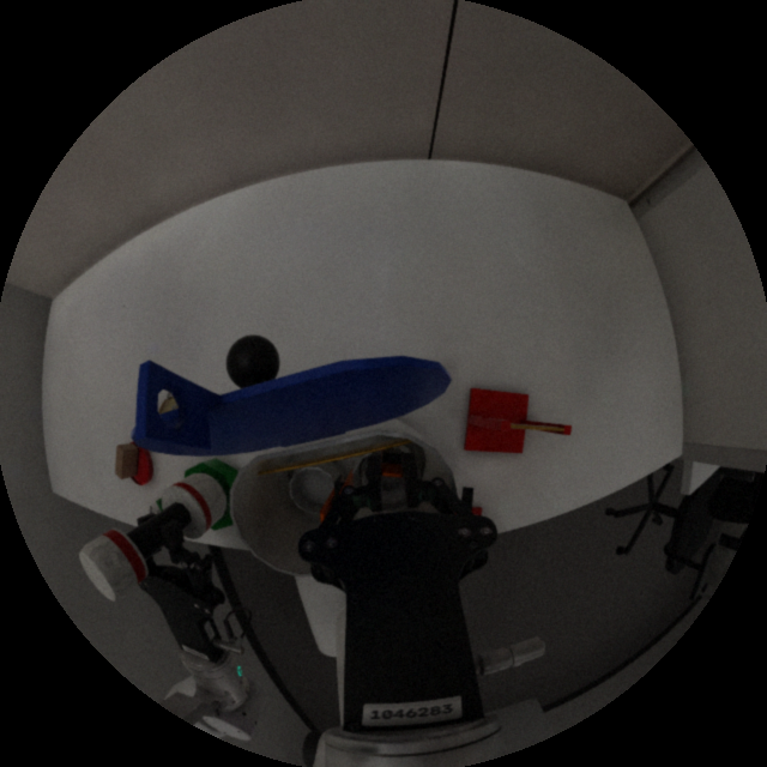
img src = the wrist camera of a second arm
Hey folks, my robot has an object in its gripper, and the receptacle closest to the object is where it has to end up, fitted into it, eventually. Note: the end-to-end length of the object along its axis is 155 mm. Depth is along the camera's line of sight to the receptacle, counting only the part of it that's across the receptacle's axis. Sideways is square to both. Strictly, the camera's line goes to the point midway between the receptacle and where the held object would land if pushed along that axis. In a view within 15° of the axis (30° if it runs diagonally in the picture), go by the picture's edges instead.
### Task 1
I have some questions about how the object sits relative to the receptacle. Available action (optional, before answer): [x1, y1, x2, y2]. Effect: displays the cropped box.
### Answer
[80, 430, 280, 630]
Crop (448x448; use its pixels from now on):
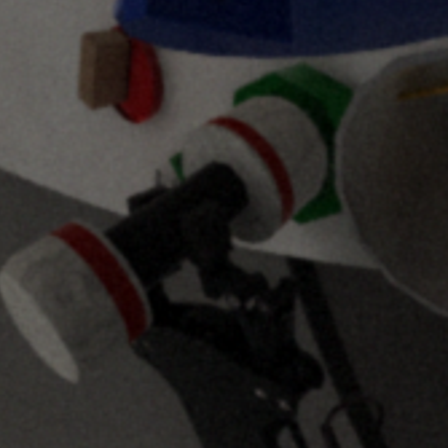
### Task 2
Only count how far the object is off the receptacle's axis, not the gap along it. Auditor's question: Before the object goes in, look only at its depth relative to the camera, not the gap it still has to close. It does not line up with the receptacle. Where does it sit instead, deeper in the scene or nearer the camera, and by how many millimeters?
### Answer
Nearer the camera, 19.5 mm
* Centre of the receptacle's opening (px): x=284, y=151
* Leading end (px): x=284, y=145
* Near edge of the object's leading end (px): x=318, y=128
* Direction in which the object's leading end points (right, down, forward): [-0.03, -0.03, 1.00]
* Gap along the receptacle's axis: 19.1 mm
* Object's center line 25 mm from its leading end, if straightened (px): x=252, y=161
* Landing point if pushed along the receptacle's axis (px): x=306, y=134
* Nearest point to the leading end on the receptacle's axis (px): x=262, y=162
